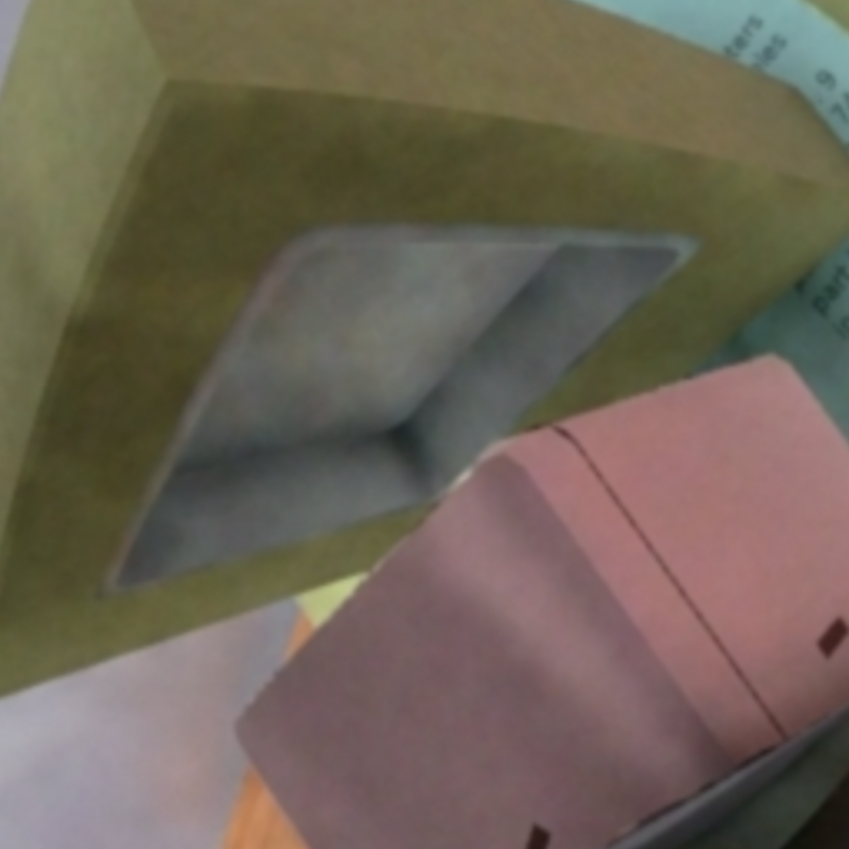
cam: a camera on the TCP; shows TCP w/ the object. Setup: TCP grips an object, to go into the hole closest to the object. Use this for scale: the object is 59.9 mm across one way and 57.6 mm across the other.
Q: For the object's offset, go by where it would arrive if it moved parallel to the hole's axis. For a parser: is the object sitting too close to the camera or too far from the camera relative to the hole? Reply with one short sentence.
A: It is too close to the camera.
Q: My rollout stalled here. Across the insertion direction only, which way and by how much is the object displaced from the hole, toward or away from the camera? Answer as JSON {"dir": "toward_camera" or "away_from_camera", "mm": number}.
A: {"dir": "toward_camera", "mm": 6.0}
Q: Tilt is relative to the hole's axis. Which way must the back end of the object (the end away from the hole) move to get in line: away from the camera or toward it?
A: Toward it
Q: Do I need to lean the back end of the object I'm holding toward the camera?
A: Yes.
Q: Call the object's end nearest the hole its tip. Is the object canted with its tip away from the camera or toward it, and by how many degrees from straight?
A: Tip toward the camera, 3.1°
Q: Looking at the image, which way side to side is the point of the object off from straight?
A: Left
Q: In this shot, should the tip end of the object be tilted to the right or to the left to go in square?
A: It should be tilted to the right.
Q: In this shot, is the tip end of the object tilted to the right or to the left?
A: It's tilted to the left.
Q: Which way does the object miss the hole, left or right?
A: right
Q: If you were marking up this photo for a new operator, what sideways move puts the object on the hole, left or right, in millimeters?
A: Left, 4.7 mm
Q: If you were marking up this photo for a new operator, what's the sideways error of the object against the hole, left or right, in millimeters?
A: Right, 4.7 mm
